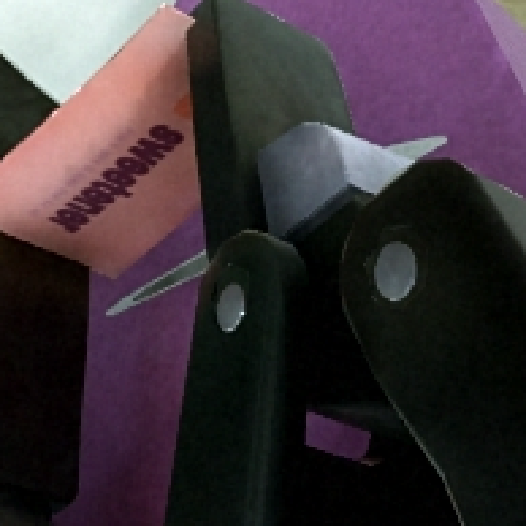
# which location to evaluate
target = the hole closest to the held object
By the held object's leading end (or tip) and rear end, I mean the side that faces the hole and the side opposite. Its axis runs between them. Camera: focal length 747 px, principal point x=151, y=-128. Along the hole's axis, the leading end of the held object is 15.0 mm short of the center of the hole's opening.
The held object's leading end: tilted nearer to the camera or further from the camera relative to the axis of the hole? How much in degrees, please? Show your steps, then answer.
If it were straight, the held object would be seen about 53° from end-on
It's seen about 58° from end-on
Its rear end leans 58 - 53 = 5° further from the camera, so its leading end points nearer to the camera
Final answer: nearer, 5°
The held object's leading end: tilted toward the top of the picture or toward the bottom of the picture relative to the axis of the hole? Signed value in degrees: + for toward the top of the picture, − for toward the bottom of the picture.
9
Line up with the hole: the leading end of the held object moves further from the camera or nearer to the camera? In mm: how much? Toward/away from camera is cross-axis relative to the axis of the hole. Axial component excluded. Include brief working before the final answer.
Leading end at x=213, y=198, hole at x=254, y=236
Gap along the axis ≈ 15.0 mm
Pushed straight in, it lands at x=273, y=238
Its miss has a component of 17.7 px nearer to the camera
Scale that way ≈ 3.97 px/mm
Offset = 17.7 / 3.97 = 4.5 mm
Final answer: further, 4.5 mm
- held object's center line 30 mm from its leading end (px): x=59, y=131
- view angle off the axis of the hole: 50°
